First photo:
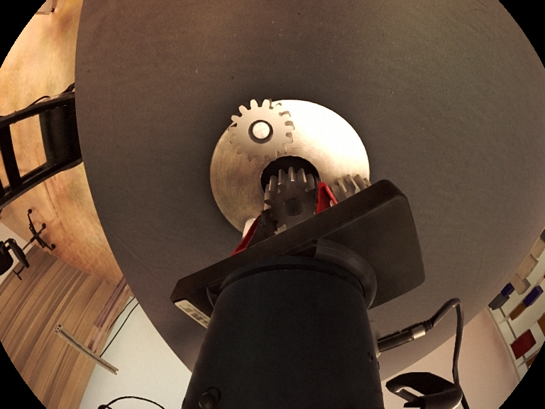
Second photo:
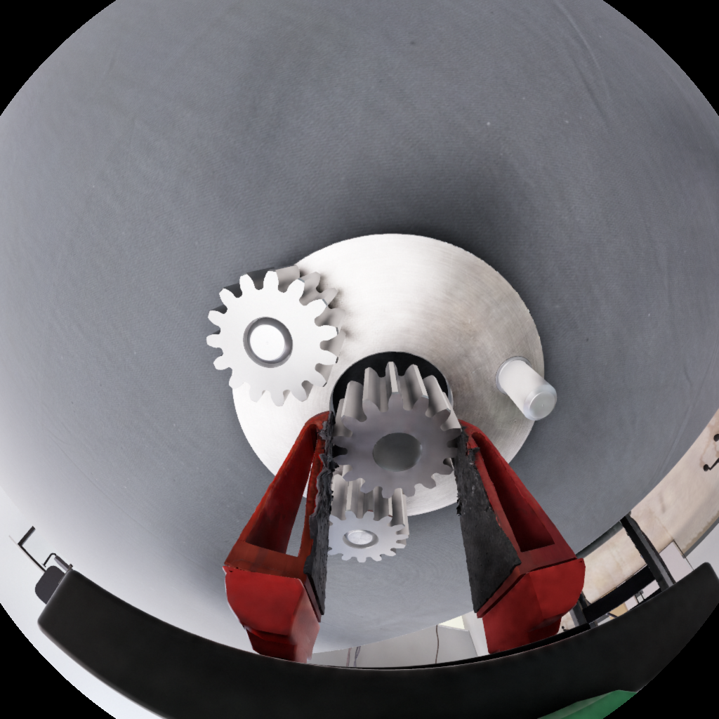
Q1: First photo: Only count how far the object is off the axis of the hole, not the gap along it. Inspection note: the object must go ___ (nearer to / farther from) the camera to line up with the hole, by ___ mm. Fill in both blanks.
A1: Nearer to, 2.5 mm
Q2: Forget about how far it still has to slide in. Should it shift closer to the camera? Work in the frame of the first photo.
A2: Yes
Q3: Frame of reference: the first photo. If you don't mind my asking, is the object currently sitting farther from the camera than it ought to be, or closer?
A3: farther
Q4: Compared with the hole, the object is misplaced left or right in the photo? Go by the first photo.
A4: Right
